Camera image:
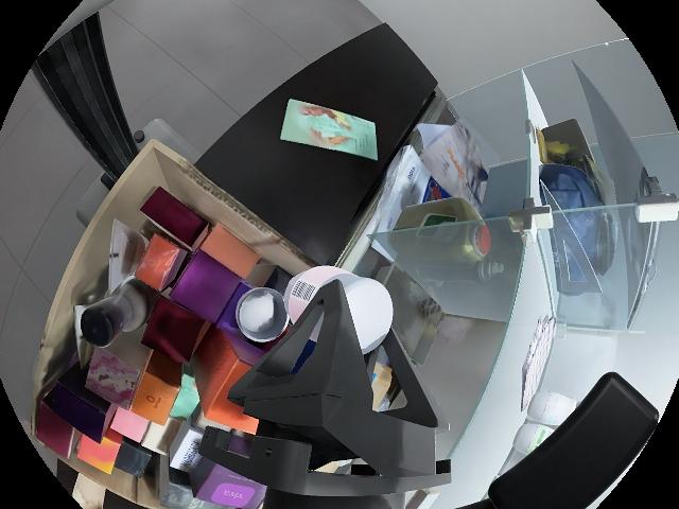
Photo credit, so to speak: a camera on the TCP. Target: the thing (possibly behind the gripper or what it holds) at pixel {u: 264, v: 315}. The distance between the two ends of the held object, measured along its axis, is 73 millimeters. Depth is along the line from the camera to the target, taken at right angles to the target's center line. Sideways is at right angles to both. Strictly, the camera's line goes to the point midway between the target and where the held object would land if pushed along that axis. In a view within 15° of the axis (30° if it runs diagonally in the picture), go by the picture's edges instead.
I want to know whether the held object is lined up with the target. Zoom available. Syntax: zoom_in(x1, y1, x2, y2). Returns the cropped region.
zoom_in(210, 180, 390, 360)
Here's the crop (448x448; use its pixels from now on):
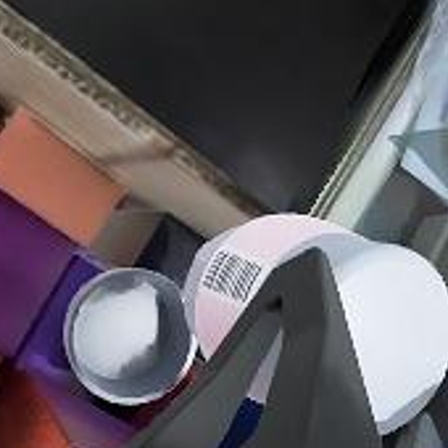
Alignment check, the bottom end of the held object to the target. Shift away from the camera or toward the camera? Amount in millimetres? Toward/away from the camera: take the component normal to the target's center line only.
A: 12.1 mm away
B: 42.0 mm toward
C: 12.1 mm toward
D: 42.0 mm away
C
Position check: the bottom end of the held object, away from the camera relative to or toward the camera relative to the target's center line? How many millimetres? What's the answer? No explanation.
12.1 mm away
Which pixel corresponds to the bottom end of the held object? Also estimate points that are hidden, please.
(249, 293)
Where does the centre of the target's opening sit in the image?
(134, 337)
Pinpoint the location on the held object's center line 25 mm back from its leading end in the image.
(285, 308)
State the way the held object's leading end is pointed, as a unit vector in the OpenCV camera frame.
[-0.52, -0.02, 0.85]
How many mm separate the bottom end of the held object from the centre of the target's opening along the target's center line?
Can't tell exactly at this size: roughly 38 to 63 mm. A closer look would settle it.
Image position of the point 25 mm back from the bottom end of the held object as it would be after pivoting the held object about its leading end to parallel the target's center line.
(286, 304)
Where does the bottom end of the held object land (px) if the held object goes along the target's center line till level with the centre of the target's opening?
(195, 277)
